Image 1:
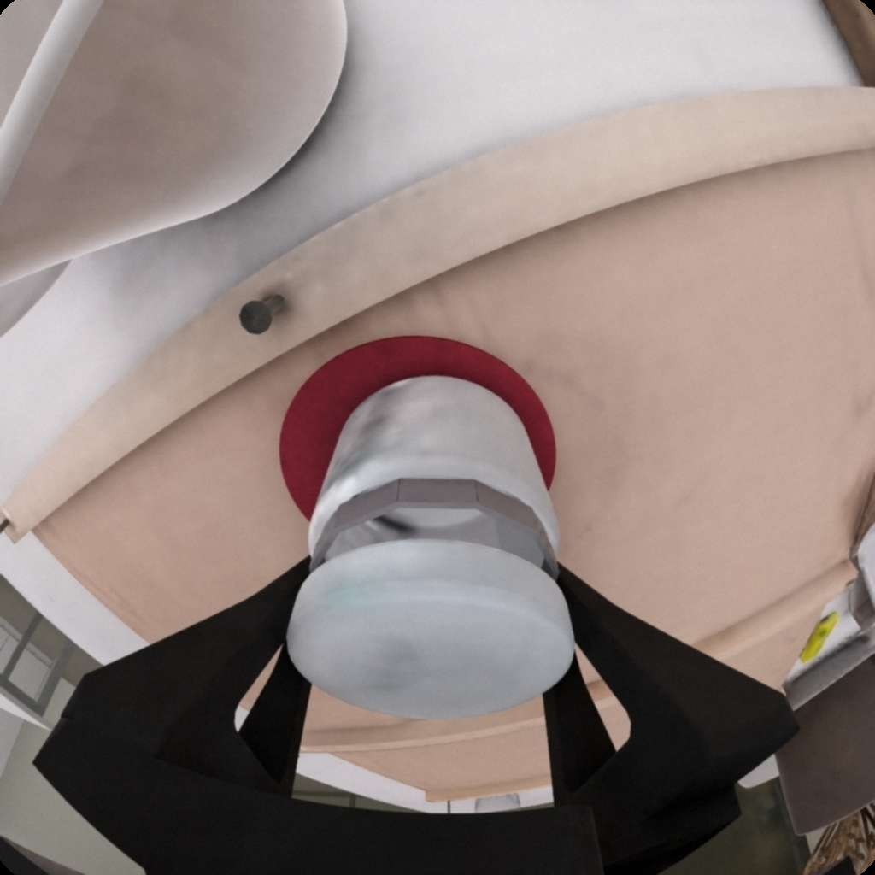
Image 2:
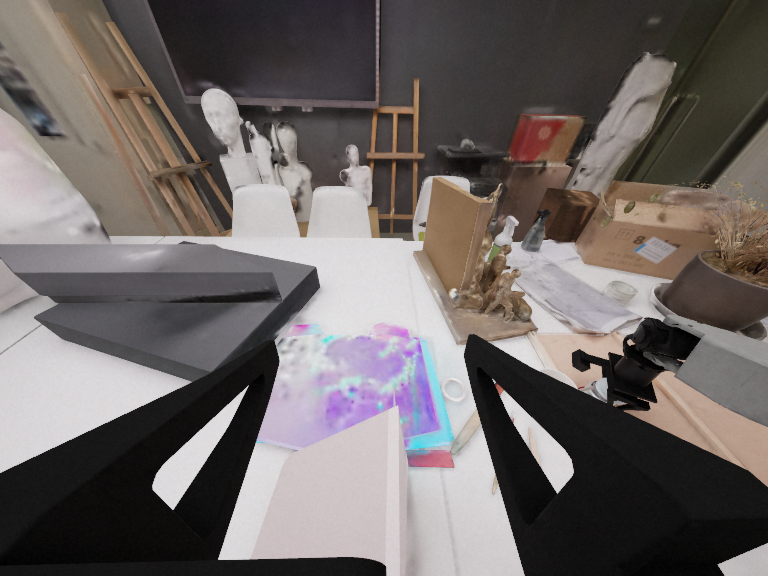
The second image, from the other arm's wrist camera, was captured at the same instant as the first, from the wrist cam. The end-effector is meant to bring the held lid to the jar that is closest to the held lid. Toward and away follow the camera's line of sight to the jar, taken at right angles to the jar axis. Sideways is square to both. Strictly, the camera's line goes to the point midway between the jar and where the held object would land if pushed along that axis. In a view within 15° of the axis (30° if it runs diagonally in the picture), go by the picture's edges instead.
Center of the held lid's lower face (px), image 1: (431, 632)
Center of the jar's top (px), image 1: (434, 593)
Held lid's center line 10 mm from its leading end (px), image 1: (429, 671)
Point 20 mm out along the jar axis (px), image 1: (435, 675)
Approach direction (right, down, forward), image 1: [-0.01, -0.52, 0.85]
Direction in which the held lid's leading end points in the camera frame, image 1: [0.01, -0.52, 0.85]
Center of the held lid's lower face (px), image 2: (610, 391)
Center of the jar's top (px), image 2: (605, 390)
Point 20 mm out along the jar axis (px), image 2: (610, 386)
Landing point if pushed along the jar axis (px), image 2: (609, 392)
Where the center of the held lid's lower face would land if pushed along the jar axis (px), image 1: (431, 614)
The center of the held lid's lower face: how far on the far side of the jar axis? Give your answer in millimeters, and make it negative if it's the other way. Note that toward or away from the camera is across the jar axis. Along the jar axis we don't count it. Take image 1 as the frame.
8.1
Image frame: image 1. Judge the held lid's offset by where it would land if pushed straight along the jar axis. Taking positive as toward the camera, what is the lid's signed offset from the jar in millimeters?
-8.1 mm
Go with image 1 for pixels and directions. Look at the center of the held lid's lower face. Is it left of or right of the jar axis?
Left
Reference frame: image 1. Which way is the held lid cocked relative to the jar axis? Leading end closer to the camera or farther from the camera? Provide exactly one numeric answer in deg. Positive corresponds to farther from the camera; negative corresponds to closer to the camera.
0
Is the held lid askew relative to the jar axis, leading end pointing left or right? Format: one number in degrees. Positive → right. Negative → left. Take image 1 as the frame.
1
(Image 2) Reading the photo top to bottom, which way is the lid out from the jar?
Toward the bottom
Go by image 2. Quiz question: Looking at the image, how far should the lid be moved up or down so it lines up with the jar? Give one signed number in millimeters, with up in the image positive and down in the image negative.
+7.0 mm
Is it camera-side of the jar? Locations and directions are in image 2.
No.
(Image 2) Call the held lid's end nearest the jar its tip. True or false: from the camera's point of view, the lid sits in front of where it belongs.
False
